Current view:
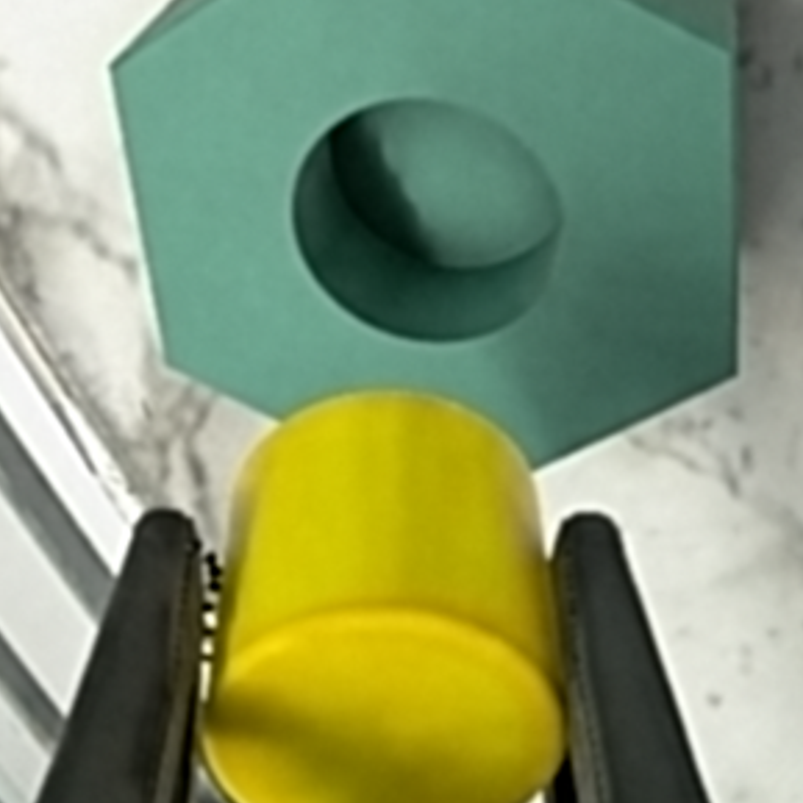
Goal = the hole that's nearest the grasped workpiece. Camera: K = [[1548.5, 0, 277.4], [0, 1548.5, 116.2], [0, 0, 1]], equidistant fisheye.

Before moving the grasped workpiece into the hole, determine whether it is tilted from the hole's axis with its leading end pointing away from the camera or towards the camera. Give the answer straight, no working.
Away

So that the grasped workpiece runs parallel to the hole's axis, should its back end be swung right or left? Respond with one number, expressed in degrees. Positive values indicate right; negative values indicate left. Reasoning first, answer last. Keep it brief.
Leading end at (384, 513)
30 mm back along its center line: (385, 739)
If it were straight, that would be at (307, 734)
The difference has a component of 74.6 px right
At about 12.24 px/mm, that's 74.6 / 12.24 = 6.1 mm
Its back end leans asin(6.1 / 30) = 12° that way, so its leading end points left
Answer: -12

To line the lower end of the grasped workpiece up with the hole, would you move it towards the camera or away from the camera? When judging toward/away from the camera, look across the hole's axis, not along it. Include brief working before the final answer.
Leading end at (384, 513), hole at (425, 225)
Gap along the axis ≈ 37.5 mm
Pushed straight in, it lands at (450, 315)
Its miss has a component of 76.9 px away from the camera
Scale that way ≈ 7.45 px/mm
Offset = 76.9 / 7.45 = 10.3 mm
Answer: Towards

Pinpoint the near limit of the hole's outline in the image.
(465, 106)

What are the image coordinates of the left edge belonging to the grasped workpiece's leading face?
(234, 478)

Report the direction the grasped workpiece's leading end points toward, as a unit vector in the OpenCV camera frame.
[0.05, -0.41, 0.91]

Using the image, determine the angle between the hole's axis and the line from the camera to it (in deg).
30 degrees
